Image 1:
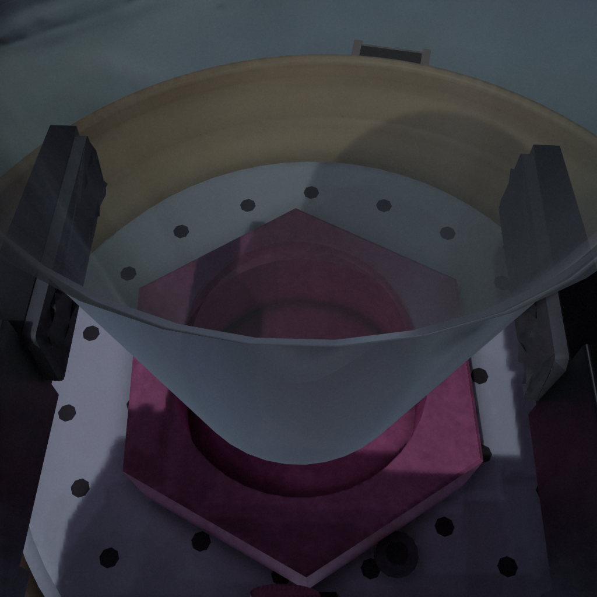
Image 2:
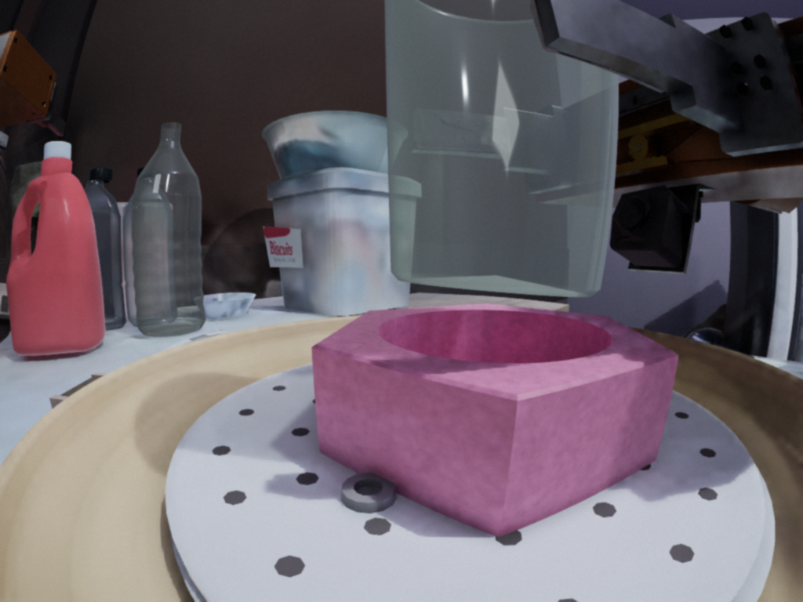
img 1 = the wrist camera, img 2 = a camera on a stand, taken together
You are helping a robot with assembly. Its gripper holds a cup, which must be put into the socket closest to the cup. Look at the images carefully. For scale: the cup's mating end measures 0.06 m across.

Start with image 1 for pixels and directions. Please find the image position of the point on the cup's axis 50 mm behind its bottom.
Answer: (300, 250)
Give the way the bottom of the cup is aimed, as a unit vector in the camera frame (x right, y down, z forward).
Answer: [0.00, 0.40, 0.92]
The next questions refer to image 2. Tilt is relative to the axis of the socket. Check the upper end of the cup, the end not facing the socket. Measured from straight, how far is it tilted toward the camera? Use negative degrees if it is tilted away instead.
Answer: -3°
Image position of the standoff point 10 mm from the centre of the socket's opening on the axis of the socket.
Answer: (496, 292)
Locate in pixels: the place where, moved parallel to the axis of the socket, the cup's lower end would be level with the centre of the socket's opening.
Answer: (493, 328)
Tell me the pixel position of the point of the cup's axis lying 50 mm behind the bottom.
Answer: (502, 110)
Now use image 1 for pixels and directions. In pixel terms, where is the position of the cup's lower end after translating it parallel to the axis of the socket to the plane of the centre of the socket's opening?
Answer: (299, 366)
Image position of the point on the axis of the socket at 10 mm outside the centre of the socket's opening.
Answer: (300, 352)
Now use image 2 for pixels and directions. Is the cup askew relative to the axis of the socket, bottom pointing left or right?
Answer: Left
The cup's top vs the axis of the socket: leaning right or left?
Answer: Right
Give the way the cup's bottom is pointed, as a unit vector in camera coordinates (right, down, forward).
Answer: [-0.06, 0.99, 0.10]
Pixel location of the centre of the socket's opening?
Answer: (495, 328)
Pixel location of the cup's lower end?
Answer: (495, 287)
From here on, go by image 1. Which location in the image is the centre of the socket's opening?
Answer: (300, 368)
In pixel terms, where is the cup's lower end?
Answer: (299, 347)
